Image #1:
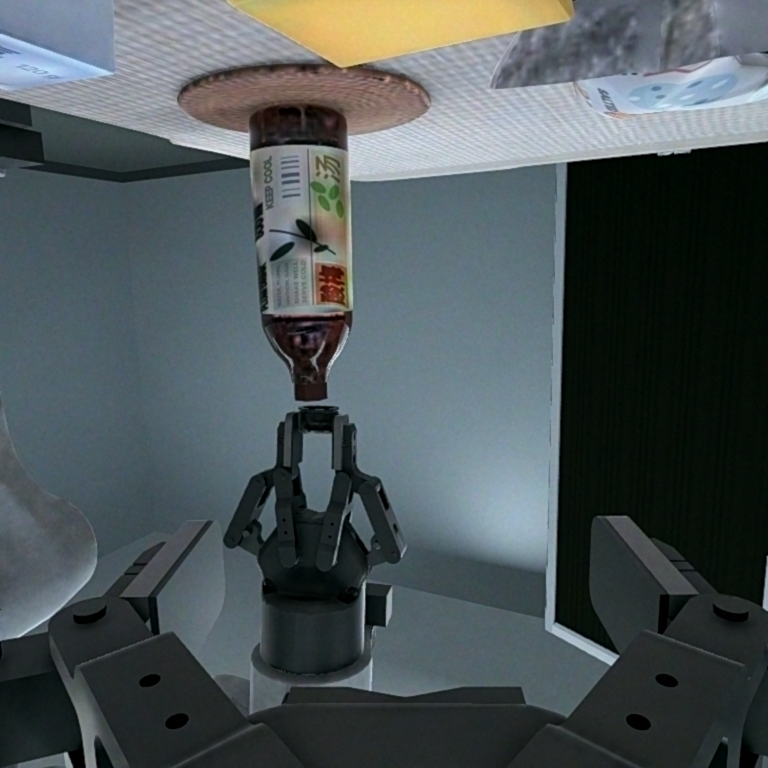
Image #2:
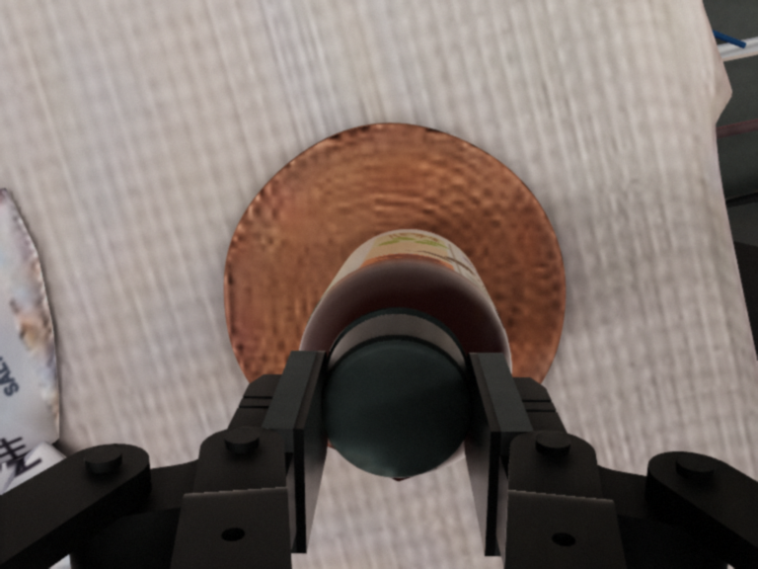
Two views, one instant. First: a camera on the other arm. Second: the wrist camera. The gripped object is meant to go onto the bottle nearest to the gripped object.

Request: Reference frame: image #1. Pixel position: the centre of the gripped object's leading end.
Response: (318, 407)

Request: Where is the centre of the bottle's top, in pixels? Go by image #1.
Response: (310, 398)

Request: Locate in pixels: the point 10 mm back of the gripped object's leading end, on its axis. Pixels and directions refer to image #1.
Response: (318, 421)

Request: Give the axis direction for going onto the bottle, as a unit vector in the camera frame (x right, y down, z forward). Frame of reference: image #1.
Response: [-0.02, -0.98, -0.18]

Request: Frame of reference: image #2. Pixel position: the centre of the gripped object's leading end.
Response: (396, 375)

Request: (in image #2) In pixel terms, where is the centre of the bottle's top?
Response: (400, 429)

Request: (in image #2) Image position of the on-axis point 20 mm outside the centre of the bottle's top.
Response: (398, 462)

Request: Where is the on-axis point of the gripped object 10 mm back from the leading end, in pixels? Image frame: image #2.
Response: (396, 394)

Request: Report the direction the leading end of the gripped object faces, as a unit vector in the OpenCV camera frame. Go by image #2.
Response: [0.03, -0.26, 0.97]

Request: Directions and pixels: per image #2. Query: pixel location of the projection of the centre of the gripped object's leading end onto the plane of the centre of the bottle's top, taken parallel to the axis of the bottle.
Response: (397, 364)

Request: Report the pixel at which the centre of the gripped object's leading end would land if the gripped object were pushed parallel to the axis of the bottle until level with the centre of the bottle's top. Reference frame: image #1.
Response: (318, 394)

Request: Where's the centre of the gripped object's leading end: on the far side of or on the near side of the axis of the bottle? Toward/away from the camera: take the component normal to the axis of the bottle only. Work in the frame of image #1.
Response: Far side

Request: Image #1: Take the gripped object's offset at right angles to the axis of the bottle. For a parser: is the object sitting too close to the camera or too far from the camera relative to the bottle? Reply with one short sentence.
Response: It is too far from the camera.

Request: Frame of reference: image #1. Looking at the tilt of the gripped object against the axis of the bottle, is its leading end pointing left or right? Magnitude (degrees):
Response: 3° right

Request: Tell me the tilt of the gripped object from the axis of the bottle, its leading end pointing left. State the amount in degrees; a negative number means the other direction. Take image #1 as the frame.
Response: -3

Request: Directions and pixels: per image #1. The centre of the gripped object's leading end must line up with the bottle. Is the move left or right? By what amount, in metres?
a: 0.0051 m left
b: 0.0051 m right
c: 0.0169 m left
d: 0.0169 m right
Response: a

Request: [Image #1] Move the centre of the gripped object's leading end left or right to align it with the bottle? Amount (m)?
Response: 0.0051 m left

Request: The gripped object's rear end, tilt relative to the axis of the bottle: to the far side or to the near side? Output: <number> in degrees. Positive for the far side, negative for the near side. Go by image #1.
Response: -6

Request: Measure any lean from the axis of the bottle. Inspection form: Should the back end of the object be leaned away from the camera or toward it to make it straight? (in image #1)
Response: The back end should be leaned 6° away from the camera.

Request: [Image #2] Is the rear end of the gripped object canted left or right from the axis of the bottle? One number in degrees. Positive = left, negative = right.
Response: -1
